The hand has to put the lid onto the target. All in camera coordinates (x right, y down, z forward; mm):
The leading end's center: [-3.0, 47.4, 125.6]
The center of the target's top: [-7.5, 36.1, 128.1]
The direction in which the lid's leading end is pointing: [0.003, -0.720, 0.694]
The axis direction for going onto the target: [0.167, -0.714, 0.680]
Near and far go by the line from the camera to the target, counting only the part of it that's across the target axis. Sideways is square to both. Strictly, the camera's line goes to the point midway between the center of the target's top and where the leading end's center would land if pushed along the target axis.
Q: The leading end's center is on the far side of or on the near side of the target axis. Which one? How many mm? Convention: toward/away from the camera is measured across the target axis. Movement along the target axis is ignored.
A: far side, 5.2 mm
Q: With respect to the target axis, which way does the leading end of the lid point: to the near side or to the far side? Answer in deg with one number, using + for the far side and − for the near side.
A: 1
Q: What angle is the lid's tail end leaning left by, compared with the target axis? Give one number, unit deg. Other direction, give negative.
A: -9
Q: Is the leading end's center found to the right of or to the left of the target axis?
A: right
